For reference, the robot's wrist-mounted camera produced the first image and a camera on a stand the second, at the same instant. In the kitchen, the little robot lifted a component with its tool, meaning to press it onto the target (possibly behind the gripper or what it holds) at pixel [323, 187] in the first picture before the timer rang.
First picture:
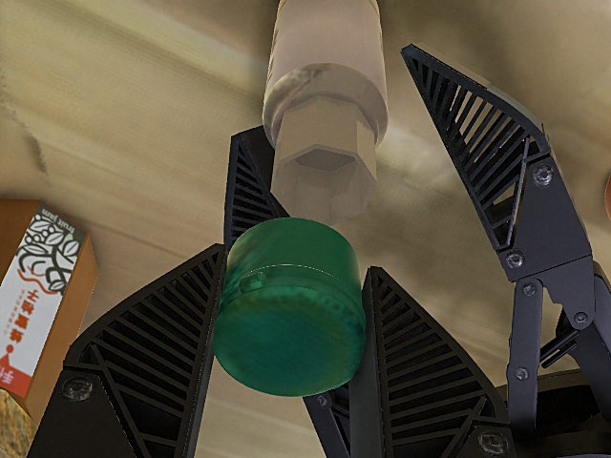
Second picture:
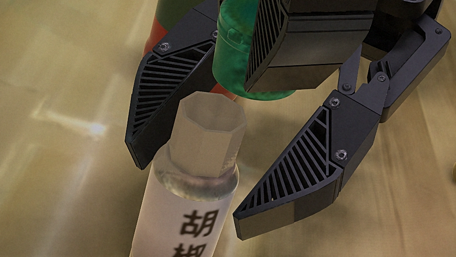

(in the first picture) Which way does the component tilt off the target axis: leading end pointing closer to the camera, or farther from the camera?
farther
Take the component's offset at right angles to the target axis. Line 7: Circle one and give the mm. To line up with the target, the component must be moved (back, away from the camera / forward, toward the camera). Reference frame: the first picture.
Forward, toward the camera, 8.9 mm
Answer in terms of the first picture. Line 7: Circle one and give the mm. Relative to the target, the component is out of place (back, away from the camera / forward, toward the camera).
Back, away from the camera, 8.9 mm
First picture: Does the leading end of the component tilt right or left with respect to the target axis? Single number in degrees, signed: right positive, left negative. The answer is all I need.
0
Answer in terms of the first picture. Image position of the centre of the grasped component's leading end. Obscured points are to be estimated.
(293, 271)
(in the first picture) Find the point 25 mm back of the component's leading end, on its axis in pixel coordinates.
(288, 344)
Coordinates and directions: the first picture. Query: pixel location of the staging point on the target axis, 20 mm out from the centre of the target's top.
(321, 239)
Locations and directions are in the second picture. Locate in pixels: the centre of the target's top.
(214, 111)
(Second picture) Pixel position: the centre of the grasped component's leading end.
(256, 74)
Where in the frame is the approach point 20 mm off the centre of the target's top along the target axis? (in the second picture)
(226, 69)
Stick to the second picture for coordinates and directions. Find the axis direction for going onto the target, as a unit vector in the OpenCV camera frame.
[-0.25, 0.77, 0.58]
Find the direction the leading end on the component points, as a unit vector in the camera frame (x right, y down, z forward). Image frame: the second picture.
[-0.14, 0.77, 0.62]
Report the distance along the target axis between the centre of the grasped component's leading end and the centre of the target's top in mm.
22.4 mm
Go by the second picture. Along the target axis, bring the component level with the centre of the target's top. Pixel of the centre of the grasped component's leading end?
(240, 121)
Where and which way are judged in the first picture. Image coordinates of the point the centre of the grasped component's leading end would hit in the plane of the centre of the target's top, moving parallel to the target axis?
(297, 211)
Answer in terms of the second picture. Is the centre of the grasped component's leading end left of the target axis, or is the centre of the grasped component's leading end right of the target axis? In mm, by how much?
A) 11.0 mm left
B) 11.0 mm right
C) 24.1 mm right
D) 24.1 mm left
B
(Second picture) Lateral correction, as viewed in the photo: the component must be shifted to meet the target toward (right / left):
Left
